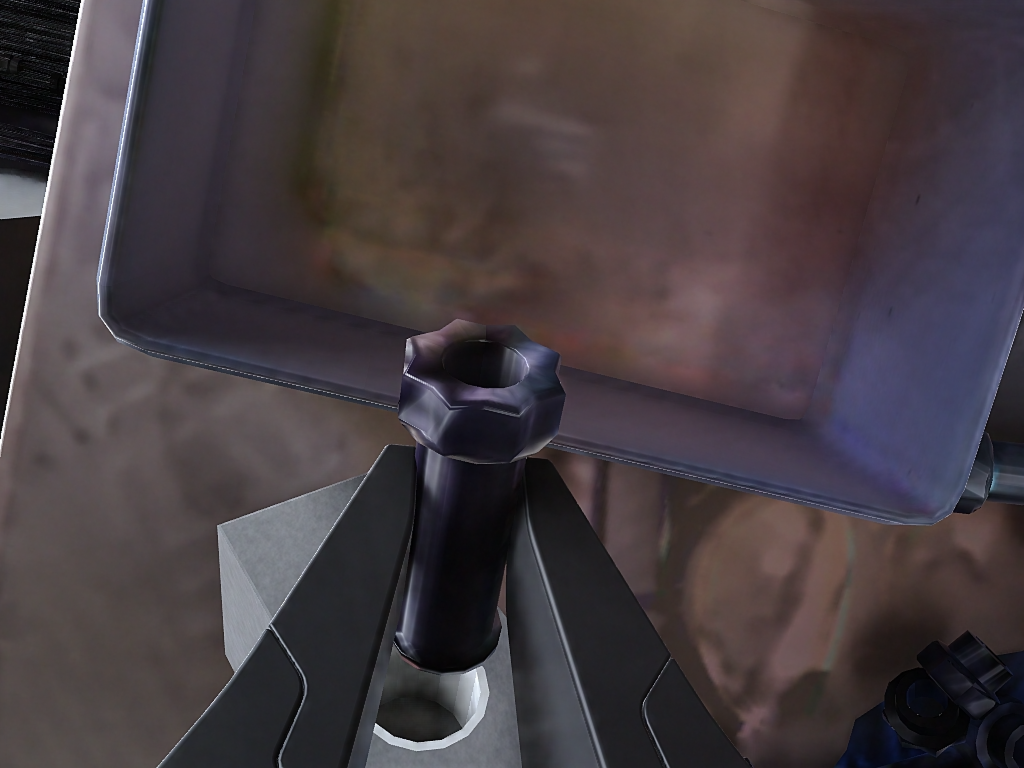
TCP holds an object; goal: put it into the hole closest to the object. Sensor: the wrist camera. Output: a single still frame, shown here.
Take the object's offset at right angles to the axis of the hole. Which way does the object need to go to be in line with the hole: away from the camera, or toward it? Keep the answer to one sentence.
It needs to go away from the camera.
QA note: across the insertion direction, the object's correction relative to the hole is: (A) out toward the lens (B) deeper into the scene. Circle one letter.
B
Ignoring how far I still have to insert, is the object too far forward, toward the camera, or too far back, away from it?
It's too far forward.
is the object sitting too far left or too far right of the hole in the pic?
too far right
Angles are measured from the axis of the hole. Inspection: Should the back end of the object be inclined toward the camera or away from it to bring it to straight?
The back end should be inclined 6° toward the camera.
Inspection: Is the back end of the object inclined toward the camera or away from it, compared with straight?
The back end is inclined 6° away from the camera.
